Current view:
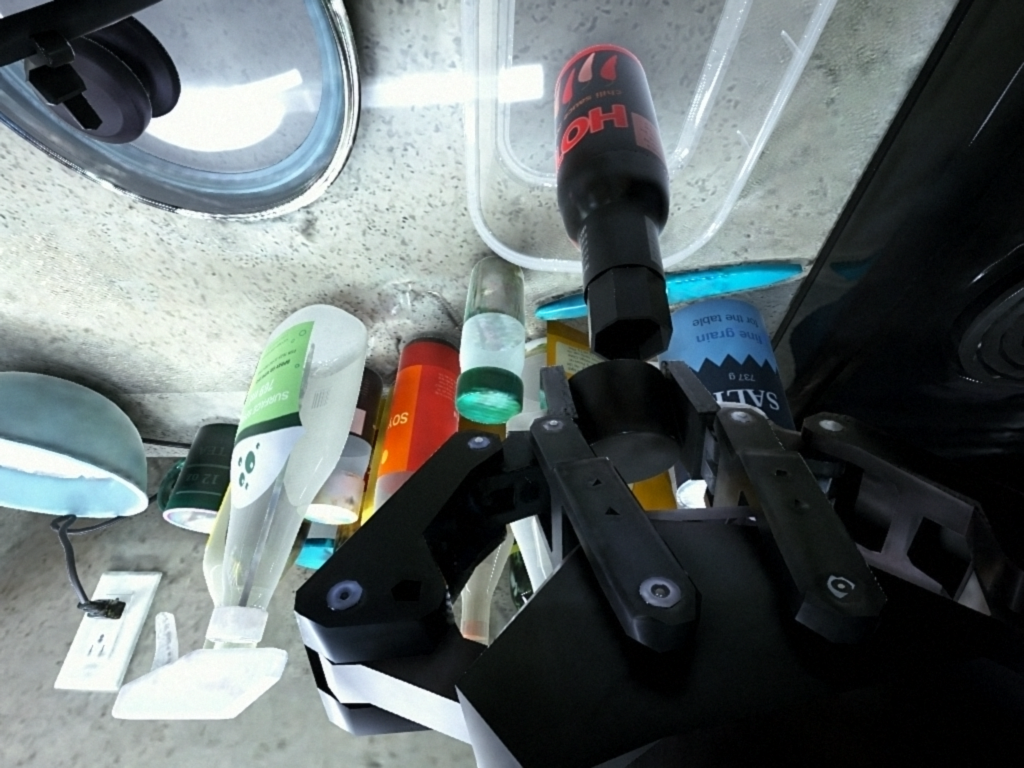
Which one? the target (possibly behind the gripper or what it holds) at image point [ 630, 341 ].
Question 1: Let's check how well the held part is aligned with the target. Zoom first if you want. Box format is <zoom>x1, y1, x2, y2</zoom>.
<zoom>550, 290, 760, 500</zoom>
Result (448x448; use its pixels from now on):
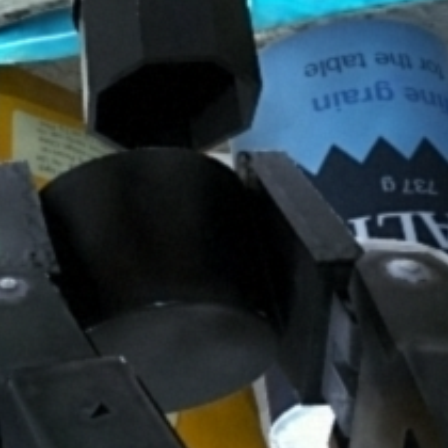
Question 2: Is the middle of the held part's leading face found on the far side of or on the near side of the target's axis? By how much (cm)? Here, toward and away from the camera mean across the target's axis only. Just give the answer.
0.21 cm to the near side
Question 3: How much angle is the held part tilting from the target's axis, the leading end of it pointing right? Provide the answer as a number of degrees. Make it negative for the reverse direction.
-5
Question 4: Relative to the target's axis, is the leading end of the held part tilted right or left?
Left
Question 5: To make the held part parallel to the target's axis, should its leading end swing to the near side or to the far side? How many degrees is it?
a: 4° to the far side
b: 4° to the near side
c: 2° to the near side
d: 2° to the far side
b
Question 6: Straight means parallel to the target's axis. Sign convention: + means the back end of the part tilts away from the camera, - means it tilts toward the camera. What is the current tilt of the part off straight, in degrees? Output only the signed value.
-4
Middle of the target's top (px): (171, 110)
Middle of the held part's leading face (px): (131, 218)
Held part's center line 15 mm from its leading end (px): (147, 301)
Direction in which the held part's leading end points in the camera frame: [-0.04, -0.79, 0.61]
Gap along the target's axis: 2.09 cm
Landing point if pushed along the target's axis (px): (121, 108)
